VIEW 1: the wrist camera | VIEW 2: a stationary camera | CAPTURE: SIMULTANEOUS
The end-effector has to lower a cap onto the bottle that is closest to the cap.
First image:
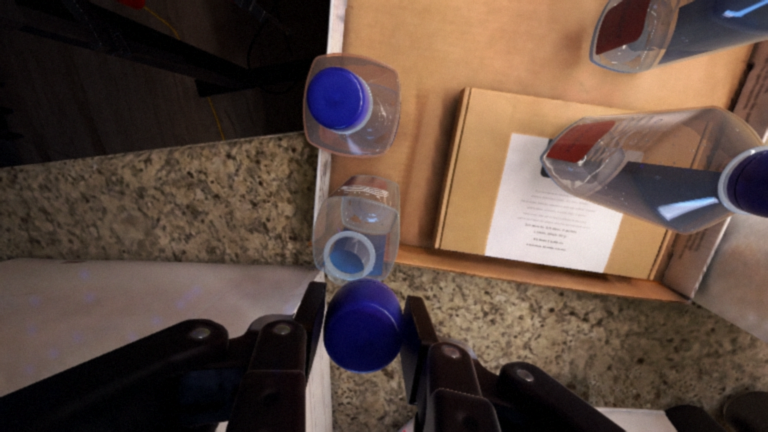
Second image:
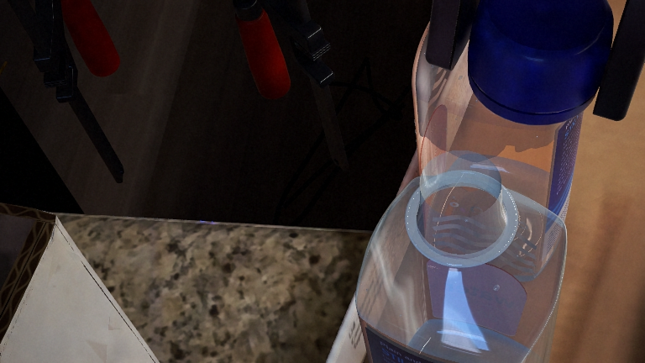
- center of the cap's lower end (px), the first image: (364, 310)
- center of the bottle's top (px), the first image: (344, 268)
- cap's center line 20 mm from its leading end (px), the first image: (363, 337)
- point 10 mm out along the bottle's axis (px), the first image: (341, 276)
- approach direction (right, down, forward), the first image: [0.05, -0.26, 0.97]
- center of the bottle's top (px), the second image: (460, 182)
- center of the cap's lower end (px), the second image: (531, 78)
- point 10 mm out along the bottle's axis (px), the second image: (459, 162)
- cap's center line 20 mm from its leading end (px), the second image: (545, 15)
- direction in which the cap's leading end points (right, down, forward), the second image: [0.04, 0.60, 0.80]
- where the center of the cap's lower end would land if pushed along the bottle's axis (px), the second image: (522, 185)
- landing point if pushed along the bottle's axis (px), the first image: (373, 266)
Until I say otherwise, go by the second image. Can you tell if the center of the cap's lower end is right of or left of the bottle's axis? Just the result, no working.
right
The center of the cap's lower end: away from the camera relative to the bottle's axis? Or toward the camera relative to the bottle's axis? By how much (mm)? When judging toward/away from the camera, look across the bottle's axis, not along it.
toward, 0.4 mm
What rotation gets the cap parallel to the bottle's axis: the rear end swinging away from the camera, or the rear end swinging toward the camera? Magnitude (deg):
toward, 4 deg
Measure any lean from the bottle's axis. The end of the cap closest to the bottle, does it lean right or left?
It leans left.
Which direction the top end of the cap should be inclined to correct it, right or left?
It should be inclined to the left.
